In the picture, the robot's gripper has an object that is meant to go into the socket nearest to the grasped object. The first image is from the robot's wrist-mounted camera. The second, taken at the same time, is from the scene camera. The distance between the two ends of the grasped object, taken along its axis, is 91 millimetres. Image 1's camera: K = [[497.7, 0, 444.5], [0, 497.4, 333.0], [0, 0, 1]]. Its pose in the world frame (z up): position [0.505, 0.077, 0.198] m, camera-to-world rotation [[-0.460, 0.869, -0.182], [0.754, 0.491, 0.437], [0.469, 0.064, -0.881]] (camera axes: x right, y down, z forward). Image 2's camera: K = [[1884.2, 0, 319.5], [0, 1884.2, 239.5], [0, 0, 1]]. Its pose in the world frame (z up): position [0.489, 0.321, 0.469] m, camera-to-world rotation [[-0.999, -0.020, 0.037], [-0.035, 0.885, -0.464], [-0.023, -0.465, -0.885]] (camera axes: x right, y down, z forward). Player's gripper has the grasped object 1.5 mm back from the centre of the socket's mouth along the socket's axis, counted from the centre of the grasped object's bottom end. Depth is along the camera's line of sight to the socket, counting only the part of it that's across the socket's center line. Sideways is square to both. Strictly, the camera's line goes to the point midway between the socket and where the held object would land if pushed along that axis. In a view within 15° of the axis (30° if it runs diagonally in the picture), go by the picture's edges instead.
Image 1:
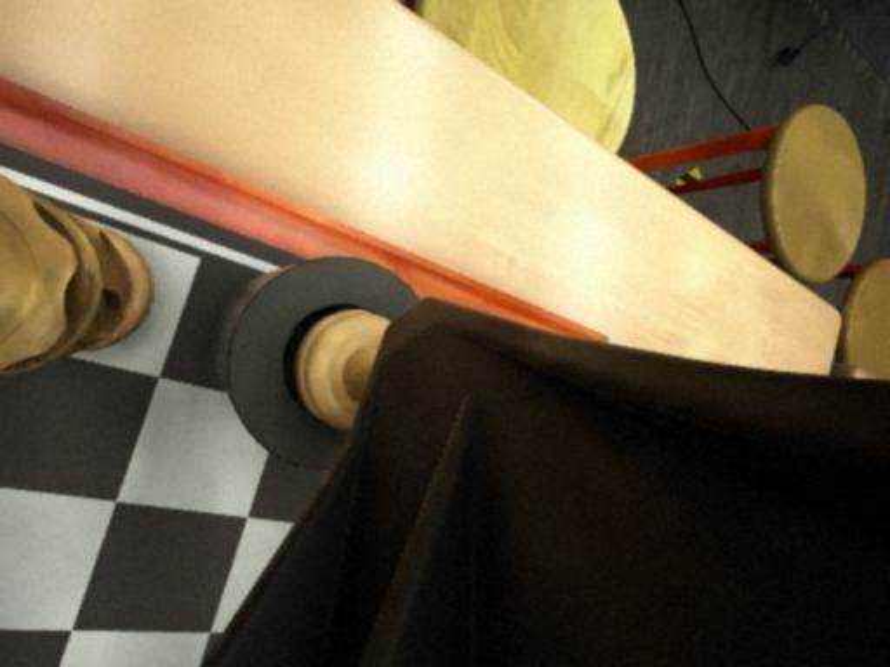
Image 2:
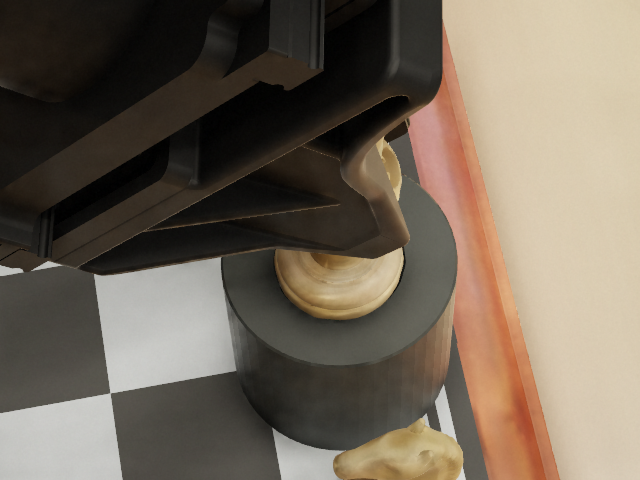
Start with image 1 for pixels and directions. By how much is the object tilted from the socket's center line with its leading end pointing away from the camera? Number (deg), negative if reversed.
-5

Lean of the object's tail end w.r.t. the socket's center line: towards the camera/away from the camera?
Away

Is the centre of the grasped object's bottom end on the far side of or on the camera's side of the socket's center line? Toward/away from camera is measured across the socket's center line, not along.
Far side
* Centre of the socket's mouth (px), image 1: (344, 364)
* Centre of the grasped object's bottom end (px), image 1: (351, 368)
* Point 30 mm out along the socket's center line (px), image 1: (386, 381)
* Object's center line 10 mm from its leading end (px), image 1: (366, 374)
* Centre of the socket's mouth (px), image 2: (339, 258)
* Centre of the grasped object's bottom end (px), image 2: (338, 262)
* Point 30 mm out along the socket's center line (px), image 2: (337, 197)
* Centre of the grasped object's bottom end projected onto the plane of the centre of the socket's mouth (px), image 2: (338, 264)
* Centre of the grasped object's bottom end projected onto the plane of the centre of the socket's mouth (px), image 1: (349, 367)
